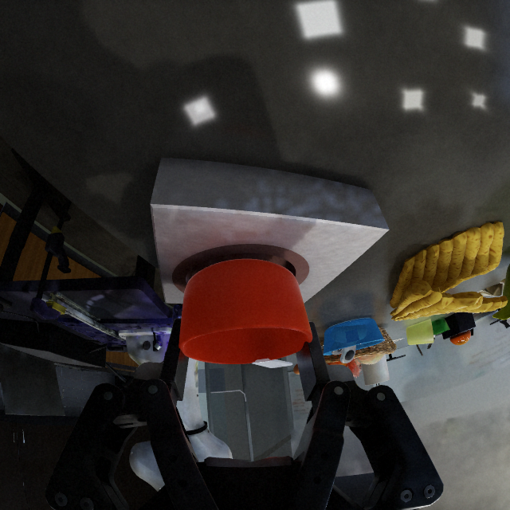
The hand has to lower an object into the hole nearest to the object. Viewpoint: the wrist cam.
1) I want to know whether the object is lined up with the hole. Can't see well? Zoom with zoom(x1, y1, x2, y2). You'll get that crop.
zoom(150, 180, 360, 390)
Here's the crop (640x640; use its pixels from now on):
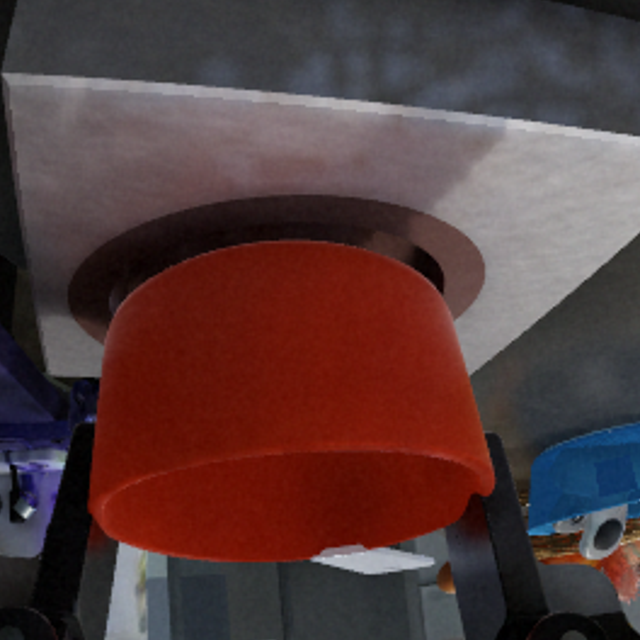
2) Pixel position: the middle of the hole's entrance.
(278, 307)
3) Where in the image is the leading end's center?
(278, 330)
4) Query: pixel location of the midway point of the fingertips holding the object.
(287, 446)
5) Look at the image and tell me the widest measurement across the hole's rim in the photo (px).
335 px
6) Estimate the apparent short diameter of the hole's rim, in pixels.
140 px
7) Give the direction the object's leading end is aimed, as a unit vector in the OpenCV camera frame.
[-0.10, -0.79, 0.60]
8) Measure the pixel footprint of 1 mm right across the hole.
5.4
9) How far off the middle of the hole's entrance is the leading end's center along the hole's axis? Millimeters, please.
8 mm
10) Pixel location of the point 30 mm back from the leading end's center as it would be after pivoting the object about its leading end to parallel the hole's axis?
(292, 503)
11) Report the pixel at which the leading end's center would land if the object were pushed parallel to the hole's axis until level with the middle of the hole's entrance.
(275, 289)
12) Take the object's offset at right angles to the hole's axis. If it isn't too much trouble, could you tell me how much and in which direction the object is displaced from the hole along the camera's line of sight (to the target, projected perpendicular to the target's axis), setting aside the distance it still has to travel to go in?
8 mm toward the camera
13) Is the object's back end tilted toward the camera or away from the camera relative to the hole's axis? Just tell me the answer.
Toward
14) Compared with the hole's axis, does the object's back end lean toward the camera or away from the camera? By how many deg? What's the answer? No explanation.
Toward, 8°
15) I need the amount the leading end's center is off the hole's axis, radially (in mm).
8 mm
